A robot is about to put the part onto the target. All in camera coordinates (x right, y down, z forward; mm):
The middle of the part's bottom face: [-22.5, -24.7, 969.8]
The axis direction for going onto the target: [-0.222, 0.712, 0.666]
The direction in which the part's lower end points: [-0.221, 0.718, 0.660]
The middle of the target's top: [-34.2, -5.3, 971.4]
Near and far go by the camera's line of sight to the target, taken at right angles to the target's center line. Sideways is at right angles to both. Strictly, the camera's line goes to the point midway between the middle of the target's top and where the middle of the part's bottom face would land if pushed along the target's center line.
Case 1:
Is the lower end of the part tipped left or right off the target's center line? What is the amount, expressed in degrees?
0°
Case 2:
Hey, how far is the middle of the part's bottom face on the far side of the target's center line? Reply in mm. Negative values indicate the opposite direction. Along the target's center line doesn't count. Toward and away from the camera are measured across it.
13
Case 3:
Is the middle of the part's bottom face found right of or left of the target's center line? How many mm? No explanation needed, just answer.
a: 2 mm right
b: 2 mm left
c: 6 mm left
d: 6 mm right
d
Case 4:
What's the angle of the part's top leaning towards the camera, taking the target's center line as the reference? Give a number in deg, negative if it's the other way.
0
